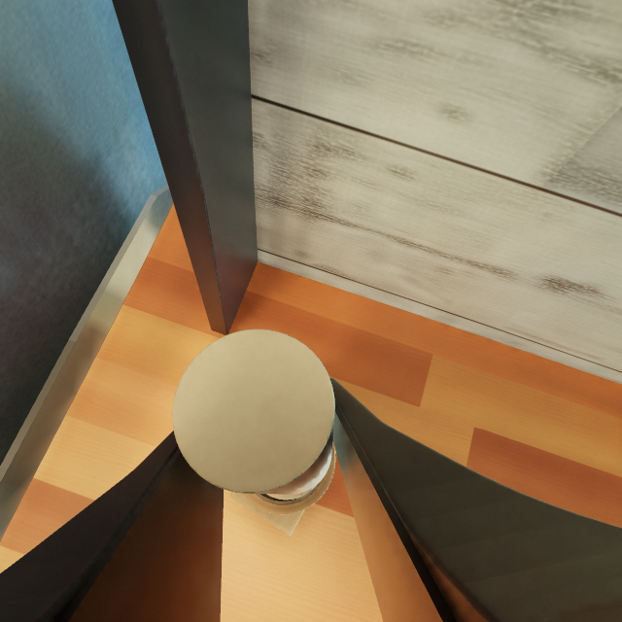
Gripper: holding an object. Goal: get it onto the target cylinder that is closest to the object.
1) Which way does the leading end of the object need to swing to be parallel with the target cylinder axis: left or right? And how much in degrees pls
7 deg left

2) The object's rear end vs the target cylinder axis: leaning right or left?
left

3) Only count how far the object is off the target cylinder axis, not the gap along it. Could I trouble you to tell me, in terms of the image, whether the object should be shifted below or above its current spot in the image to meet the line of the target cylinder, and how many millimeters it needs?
Below, 2.0 mm

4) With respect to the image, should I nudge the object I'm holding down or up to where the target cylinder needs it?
down

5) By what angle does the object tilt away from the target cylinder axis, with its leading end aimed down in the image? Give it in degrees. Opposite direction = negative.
3

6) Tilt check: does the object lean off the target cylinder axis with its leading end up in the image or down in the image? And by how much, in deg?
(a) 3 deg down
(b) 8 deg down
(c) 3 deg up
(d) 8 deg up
a

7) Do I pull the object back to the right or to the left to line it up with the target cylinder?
left

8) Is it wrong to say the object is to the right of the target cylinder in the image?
No
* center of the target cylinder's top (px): (287, 456)
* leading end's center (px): (291, 451)
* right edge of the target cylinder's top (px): (326, 456)
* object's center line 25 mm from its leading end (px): (285, 443)
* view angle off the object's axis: 7 deg
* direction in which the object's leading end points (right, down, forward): [0.04, 0.37, 0.93]
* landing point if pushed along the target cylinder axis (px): (291, 451)
